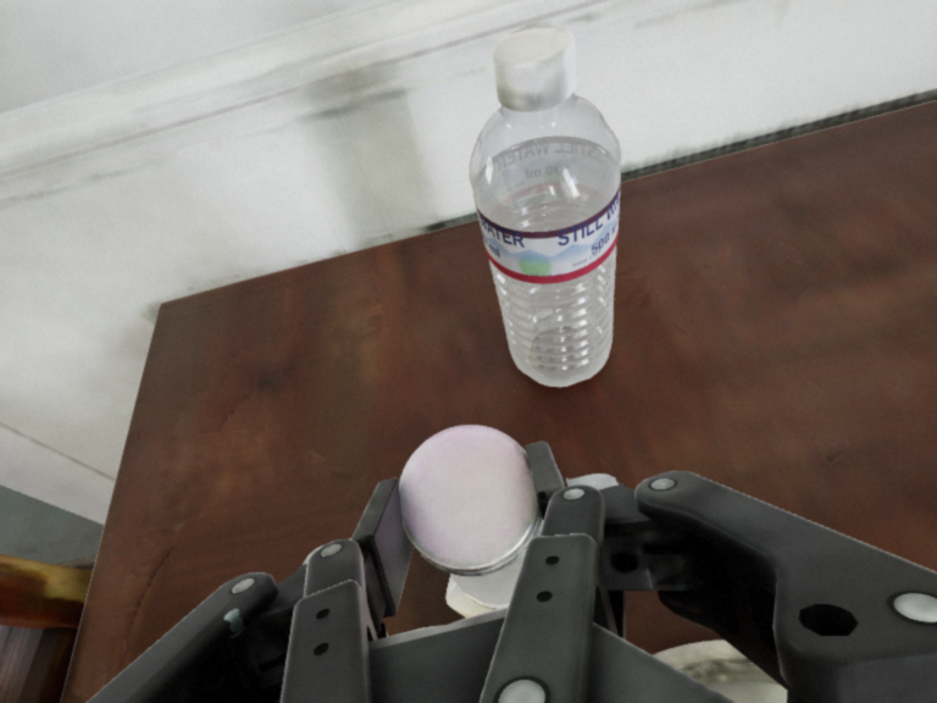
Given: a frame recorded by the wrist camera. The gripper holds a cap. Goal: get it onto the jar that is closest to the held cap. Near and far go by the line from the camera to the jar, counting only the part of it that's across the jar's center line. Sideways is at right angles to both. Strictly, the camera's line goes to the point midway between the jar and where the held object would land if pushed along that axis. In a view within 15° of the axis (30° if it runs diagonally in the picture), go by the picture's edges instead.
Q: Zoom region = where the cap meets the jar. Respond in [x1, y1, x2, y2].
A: [340, 400, 600, 660]
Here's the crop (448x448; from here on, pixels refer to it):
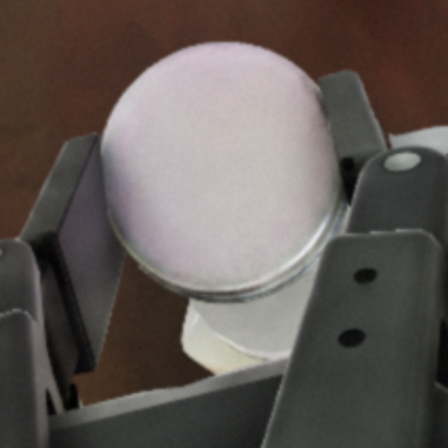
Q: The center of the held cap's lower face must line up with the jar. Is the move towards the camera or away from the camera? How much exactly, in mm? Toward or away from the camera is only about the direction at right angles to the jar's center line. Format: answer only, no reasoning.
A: Towards, 7.7 mm
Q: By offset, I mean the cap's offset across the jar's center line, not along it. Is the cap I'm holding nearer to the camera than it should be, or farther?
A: It's farther than it should be.
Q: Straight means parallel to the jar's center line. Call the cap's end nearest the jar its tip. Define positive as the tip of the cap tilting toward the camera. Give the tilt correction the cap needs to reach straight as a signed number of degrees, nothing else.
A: 7
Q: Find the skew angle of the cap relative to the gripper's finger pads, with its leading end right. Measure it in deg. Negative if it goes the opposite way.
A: -1
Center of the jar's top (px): [272, 246]
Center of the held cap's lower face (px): [227, 171]
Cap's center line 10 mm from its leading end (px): [217, 159]
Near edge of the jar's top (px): [324, 337]
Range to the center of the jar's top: 19.2 cm
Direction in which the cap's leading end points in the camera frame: [0.17, 0.46, 0.87]
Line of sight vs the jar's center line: 17°
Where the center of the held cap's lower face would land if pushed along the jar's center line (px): [251, 214]
